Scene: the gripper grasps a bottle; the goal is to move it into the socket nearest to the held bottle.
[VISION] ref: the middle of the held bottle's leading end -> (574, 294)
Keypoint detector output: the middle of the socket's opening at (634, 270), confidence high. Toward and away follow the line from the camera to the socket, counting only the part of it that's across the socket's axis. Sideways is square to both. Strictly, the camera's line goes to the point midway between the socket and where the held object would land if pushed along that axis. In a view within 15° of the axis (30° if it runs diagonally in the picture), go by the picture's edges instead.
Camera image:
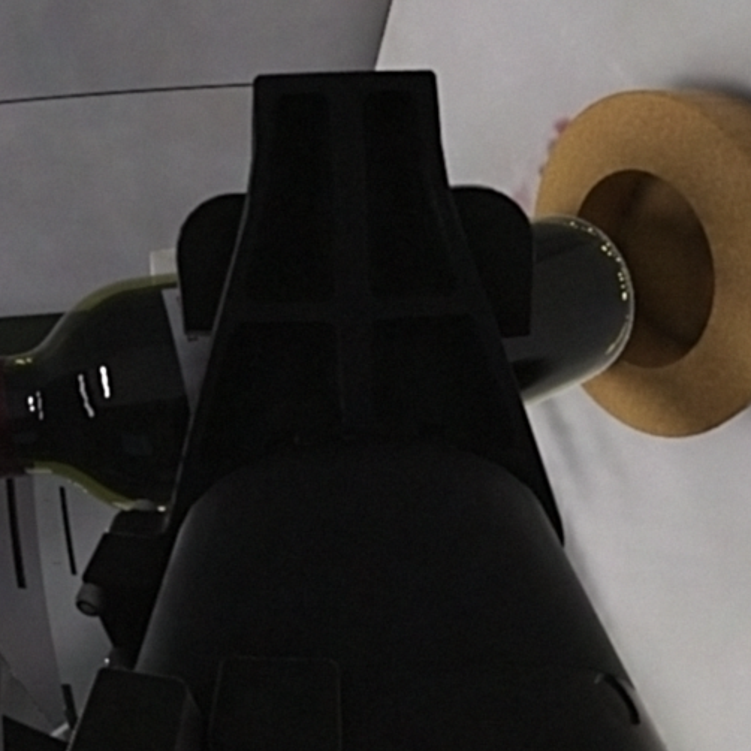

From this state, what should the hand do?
Swing the bottle's rear end 8 deg further from the camera, pivoting on its leading end. Shift the bottle 28.1 mm nearer to the camera. Then push it straight in.
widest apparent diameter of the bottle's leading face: 151 px
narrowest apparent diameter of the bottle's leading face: 109 px
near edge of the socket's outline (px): (710, 246)
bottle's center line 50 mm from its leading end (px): (466, 327)
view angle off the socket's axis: 45 deg
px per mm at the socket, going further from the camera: 2.1
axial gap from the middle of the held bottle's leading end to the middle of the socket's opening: 5.2 mm
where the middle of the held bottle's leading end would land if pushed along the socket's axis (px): (585, 291)
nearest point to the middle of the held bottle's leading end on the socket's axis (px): (623, 274)
